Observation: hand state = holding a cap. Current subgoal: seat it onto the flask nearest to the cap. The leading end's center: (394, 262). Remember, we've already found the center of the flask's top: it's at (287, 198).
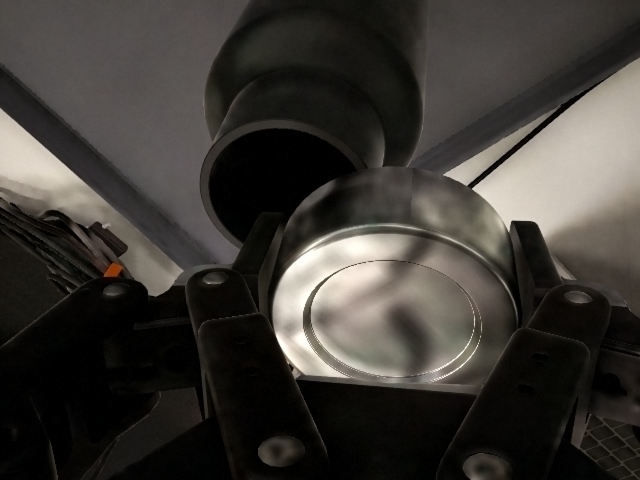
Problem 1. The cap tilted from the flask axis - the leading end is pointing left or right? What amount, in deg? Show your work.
Leading end at (394, 262)
20 mm back along its center line: (391, 319)
If it were straight, that would be at (390, 319)
The difference has a component of 1.4 px right
At about 4.43 px/mm, that's 1.4 / 4.43 = 0.3 mm
Its back end leans asin(0.3 / 20) = 1° that way, so its leading end points left
Answer: Left, 1 degree
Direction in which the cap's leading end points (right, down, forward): [0.12, -0.62, 0.78]
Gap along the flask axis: 20.9 mm
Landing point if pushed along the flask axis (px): (399, 213)
